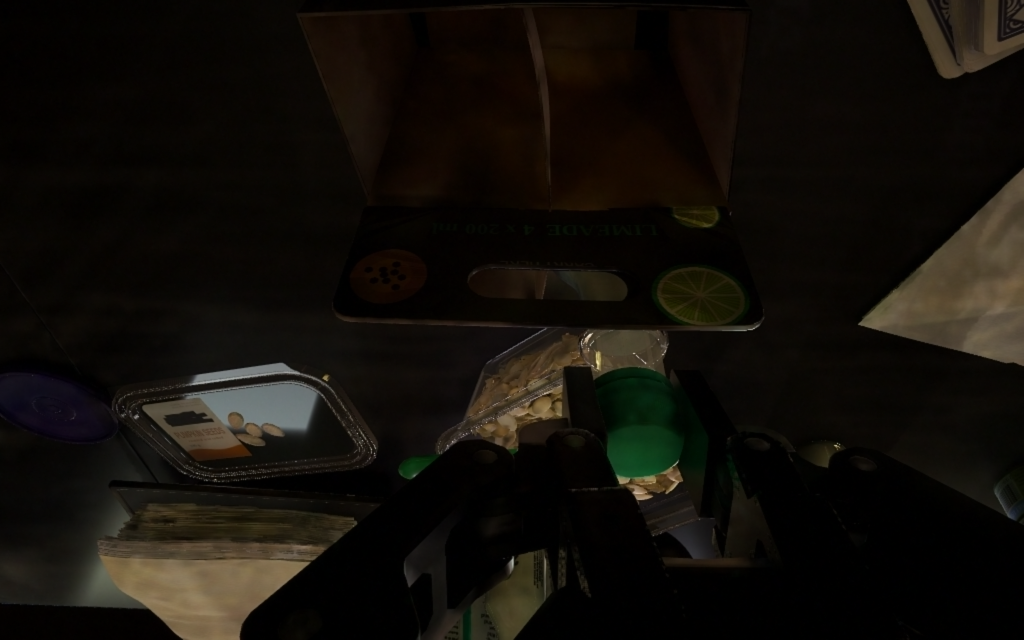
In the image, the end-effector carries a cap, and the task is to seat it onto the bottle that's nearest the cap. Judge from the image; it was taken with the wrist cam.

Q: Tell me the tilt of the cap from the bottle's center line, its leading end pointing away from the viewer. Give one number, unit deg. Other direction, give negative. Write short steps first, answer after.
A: If it were straight, the cap would be seen about 53° from end-on
It's seen about 50° from end-on
Its back end leans 53 - 50 = 3° toward the viewer, so its leading end points away from the viewer
Final answer: 3
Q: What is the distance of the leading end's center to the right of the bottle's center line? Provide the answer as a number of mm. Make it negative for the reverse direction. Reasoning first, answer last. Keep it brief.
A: Leading end at (628, 397), bottle at (628, 388)
Gap along the axis ≈ 4.5 mm
Pushed straight on, it lands at (626, 384)
Its miss has a component of 1.6 px to the left
Scale that way ≈ 3.61 px/mm
Offset = 1.6 / 3.61 = 0.4 mm
Final answer: -0.4
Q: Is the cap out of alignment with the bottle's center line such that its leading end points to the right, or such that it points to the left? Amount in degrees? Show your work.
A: Leading end at (628, 397)
10 mm back along its center line: (633, 426)
If it were straight, that would be at (632, 428)
The difference has a component of 0.9 px to the right
At about 3.85 px/mm, that's 0.9 / 3.85 = 0.2 mm
Its back end leans asin(0.2 / 10) = 1° that way, so its leading end points to the left
Final answer: 1° left
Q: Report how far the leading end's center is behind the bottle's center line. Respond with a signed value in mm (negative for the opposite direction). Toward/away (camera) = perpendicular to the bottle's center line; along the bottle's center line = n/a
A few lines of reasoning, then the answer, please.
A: Leading end at (628, 397), bottle at (628, 388)
Gap along the axis ≈ 4.5 mm
Pushed straight on, it lands at (626, 384)
Its miss has a component of 4.1 px toward the viewer
Scale that way ≈ 2.19 px/mm
Offset = 4.1 / 2.19 = 1.9 mm
Final answer: -1.9
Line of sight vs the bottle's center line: 53°
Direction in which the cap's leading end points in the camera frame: [0.02, -0.67, 0.74]
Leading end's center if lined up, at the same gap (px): (630, 401)
